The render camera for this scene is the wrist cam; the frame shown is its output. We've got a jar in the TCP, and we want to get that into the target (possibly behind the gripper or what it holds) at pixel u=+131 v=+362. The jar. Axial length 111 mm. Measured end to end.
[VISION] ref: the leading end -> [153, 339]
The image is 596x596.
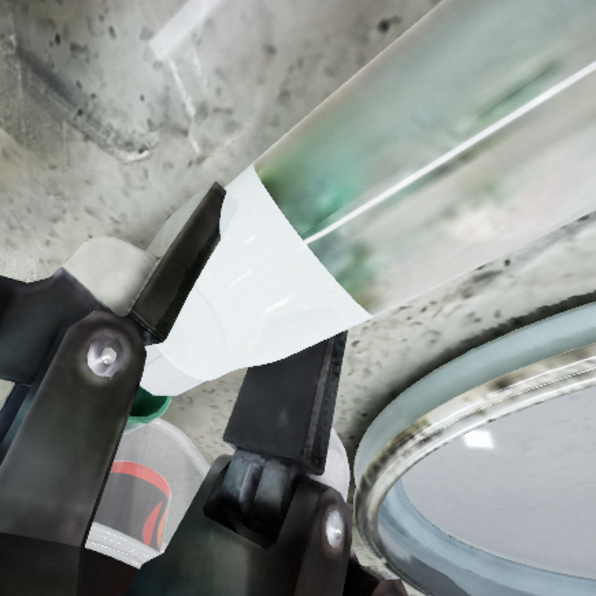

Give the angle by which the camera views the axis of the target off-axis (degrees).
46.6

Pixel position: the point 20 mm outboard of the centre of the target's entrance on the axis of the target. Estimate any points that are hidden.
[168, 335]

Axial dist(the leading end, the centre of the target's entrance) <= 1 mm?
No

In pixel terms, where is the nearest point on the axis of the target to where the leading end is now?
[162, 340]

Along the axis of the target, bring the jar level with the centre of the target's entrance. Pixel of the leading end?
[122, 362]

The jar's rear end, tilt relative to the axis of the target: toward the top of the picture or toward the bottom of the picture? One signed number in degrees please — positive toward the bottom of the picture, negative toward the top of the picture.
1.2

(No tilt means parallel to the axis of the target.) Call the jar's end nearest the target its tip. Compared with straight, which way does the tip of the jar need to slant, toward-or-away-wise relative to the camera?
Toward the camera

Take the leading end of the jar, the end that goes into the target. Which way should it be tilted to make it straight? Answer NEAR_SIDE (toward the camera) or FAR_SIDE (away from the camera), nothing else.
NEAR_SIDE

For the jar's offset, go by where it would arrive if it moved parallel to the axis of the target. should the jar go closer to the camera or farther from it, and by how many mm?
farther from the camera, 3.7 mm

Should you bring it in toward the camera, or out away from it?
Out away from it

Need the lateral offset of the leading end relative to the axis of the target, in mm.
4.1
